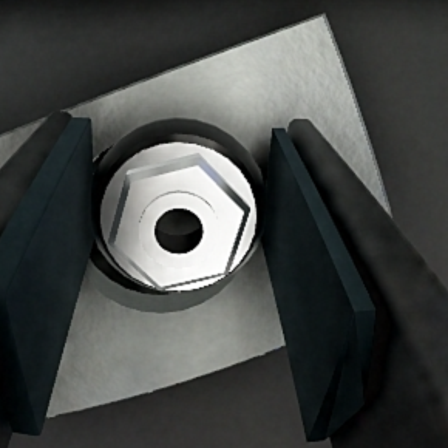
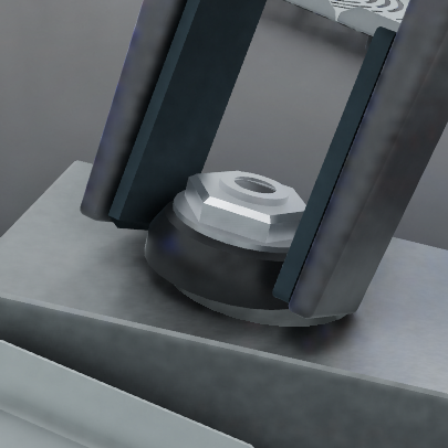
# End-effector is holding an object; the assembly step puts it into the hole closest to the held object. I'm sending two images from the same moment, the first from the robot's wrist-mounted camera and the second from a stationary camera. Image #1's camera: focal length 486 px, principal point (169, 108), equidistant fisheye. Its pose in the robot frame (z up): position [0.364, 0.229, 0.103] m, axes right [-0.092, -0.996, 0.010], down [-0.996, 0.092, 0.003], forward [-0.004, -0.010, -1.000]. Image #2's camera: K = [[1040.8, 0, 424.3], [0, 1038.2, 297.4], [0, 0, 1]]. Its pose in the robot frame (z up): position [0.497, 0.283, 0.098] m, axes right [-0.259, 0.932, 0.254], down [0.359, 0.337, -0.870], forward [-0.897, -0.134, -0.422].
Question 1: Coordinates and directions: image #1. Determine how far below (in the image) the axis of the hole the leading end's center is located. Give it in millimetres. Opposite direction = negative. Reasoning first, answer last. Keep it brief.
Leading end at (177, 203), hole at (159, 227)
Gap along the axis ≈ 2.0 mm
Pushed straight in, it lands at (177, 201)
Its miss has a component of 26.0 px up in the image
Scale that way ≈ 5.51 px/mm
Offset = 26.0 / 5.51 = 4.7 mm
Answer: -4.7
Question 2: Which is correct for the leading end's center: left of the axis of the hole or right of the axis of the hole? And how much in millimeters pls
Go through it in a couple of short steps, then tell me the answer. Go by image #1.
Leading end at (177, 203), hole at (159, 227)
Gap along the axis ≈ 2.0 mm
Pushed straight in, it lands at (177, 201)
Its miss has a component of 18.4 px right
Scale that way ≈ 5.69 px/mm
Offset = 18.4 / 5.69 = 3.2 mm
Answer: right, 3.2 mm
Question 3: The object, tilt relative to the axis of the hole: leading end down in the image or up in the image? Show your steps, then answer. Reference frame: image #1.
Leading end at (177, 203)
10 mm back along its center line: (178, 220)
If it were straight, that would be at (179, 216)
The difference has a component of 4.3 px down in the image
At about 6.4 px/mm, that's 4.3 / 6.4 = 0.7 mm
Its rear end leans asin(0.7 / 10) = 4° that way, so its leading end points up in the image
Answer: up
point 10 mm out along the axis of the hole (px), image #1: (158, 242)
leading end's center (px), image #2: (234, 268)
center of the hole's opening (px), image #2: (262, 276)
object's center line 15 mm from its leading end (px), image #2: (255, 185)
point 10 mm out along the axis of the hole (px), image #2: (273, 224)
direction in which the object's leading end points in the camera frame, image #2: [-0.29, 0.88, 0.37]
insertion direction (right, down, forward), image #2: [-0.25, 0.87, 0.42]
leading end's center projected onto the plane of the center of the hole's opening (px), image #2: (232, 278)
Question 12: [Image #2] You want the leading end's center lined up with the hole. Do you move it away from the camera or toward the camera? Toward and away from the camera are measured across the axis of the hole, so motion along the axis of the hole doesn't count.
away
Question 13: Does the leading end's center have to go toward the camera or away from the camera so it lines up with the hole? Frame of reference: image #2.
away
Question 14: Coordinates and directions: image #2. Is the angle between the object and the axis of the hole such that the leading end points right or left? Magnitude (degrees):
left, 2 deg
